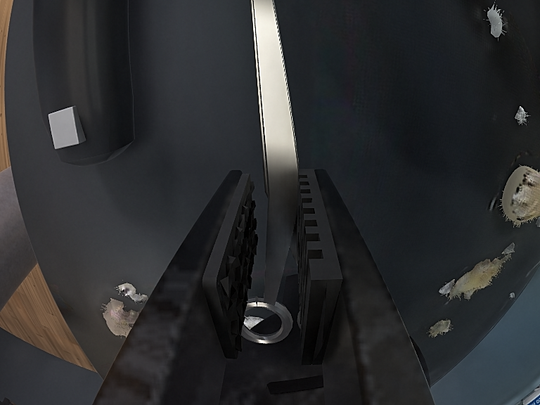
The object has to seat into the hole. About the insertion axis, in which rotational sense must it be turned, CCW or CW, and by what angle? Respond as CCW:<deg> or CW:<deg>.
CCW:6
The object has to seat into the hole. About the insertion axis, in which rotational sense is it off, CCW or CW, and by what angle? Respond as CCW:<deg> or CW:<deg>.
CW:6
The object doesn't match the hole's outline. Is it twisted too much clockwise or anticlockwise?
clockwise
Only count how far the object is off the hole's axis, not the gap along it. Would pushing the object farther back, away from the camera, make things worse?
Yes
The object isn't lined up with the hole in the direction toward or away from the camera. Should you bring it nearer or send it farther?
Nearer
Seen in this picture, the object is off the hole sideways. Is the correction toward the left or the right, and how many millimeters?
Toward the right, 13 mm
